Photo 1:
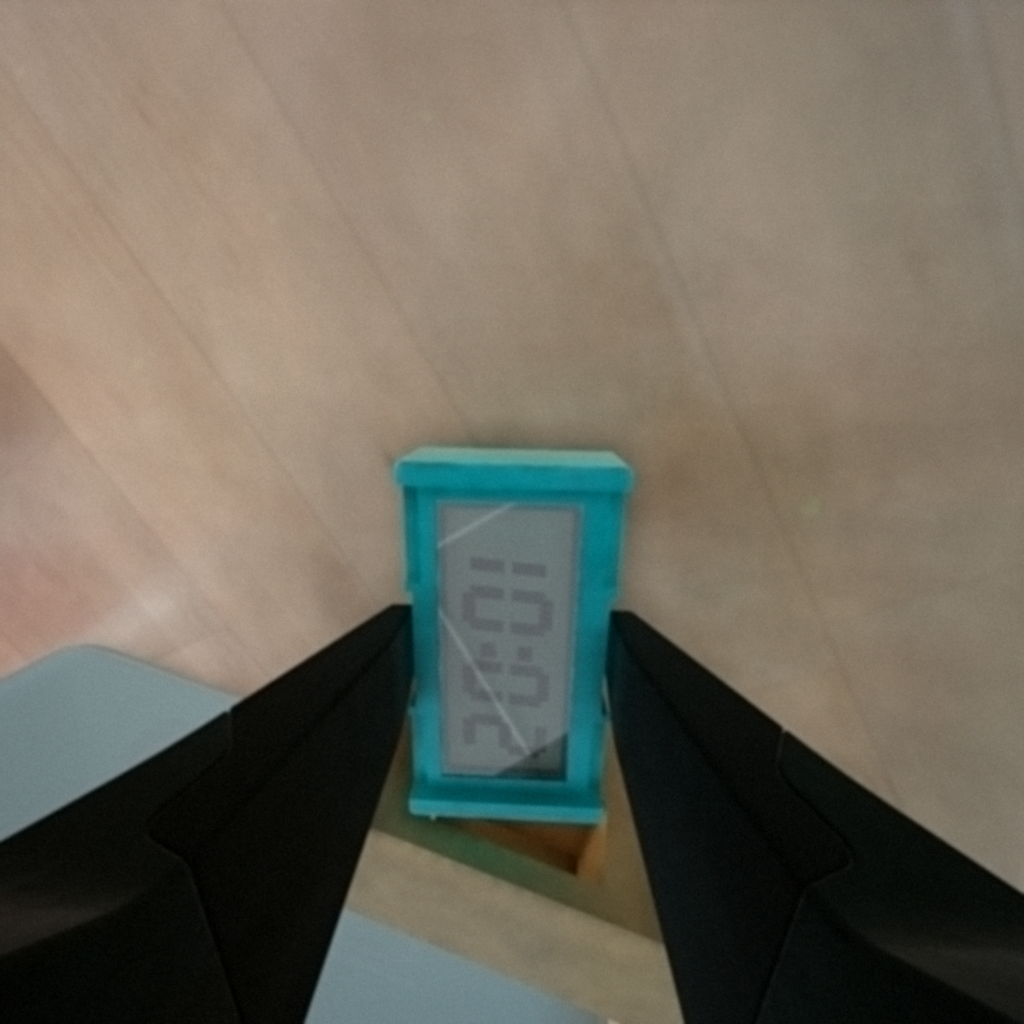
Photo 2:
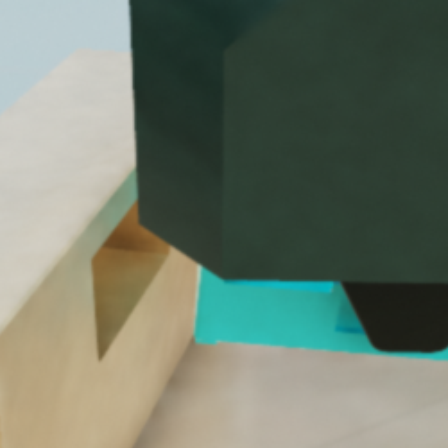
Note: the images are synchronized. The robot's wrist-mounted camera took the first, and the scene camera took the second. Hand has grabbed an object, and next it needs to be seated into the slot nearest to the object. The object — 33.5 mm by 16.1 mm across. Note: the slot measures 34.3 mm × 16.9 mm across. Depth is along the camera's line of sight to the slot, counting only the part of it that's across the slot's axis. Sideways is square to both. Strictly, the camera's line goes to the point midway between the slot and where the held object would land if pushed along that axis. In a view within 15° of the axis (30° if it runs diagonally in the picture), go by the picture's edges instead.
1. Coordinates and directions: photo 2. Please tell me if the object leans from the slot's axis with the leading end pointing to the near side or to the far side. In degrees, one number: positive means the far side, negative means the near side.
-16
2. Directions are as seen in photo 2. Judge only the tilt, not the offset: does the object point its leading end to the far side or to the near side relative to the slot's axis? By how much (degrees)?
Near side, 16°
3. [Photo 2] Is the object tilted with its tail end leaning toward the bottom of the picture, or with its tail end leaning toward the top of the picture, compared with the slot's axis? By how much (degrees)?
Up, 1°
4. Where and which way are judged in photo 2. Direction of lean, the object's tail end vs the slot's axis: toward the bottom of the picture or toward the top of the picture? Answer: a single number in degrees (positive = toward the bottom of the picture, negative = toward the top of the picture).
-1
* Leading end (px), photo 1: (507, 782)
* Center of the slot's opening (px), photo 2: (134, 256)
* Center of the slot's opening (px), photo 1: (523, 809)
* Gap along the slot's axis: 0.009 m
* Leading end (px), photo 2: (201, 231)
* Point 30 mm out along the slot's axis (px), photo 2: (328, 277)
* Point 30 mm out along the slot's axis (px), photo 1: (567, 704)
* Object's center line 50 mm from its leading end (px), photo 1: (513, 531)
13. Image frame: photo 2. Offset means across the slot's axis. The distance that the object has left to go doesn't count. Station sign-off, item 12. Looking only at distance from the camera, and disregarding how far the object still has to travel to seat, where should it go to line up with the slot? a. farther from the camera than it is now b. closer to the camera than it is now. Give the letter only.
b
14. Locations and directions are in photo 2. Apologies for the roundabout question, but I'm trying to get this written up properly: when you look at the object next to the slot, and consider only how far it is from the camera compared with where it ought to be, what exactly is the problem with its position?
It's too far from the camera
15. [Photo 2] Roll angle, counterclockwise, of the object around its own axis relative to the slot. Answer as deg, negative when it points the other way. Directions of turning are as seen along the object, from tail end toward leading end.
9
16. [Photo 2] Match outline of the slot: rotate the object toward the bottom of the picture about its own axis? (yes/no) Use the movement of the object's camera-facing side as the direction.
No
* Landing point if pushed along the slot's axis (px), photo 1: (496, 812)
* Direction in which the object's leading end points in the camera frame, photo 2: [-0.99, -0.10, -0.07]
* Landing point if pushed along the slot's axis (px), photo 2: (144, 225)
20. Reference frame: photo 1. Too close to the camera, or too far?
Too close.
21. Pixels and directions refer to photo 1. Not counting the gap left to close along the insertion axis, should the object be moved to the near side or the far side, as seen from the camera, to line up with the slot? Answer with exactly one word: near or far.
far
